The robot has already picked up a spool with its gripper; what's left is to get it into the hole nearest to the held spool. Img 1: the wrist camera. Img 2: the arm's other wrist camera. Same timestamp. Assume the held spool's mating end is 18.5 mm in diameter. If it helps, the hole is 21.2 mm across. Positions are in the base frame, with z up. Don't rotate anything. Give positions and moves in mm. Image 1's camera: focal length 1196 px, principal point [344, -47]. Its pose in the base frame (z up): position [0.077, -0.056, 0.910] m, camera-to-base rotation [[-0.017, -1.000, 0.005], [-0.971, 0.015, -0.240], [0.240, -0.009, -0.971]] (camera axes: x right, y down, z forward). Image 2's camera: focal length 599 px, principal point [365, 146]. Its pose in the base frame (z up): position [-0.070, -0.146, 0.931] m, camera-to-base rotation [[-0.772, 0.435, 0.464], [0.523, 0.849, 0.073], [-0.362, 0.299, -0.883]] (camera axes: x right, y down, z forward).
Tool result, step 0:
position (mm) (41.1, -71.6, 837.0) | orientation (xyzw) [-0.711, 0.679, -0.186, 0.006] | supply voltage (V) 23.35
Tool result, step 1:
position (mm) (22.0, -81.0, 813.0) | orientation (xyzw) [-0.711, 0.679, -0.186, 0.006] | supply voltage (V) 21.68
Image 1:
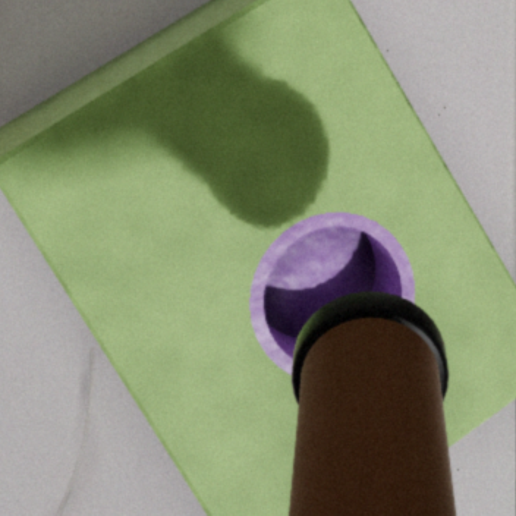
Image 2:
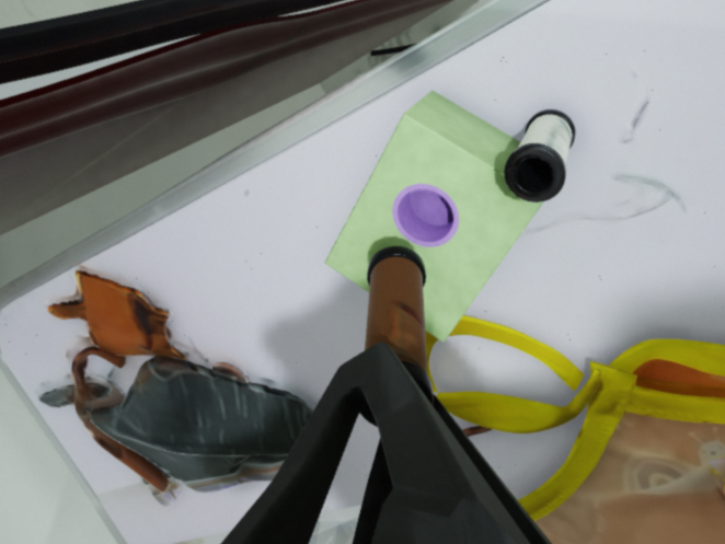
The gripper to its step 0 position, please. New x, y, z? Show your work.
Now at (22.0, -81.0, 813.0)
Move by (19.1, 9.4, 24.0)
x: 22.0 + 19.1 = 41.1
y: -81.0 + 9.4 = -71.6
z: 813.0 + 24.0 = 837.0
So: (41.1, -71.6, 837.0)
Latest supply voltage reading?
21.68 V
